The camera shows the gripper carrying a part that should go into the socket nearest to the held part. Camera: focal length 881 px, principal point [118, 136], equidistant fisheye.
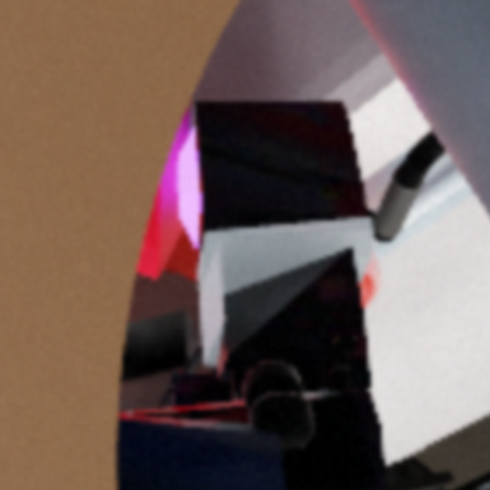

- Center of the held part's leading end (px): [118, 233]
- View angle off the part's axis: 29°
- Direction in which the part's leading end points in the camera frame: [0.03, 0.57, 0.82]
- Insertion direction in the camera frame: [0.05, 0.58, 0.82]
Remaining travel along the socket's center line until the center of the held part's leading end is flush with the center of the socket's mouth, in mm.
Unclear from this far: about 56 to 82 mm. A closer look would help.
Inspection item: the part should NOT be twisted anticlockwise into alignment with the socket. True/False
False
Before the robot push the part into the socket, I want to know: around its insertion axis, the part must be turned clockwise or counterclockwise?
Counterclockwise
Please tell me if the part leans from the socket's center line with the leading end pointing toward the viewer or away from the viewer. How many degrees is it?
0°
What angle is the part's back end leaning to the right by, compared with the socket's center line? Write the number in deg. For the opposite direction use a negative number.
1
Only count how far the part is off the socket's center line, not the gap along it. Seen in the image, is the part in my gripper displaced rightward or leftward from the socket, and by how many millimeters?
Leftward, 4.8 mm
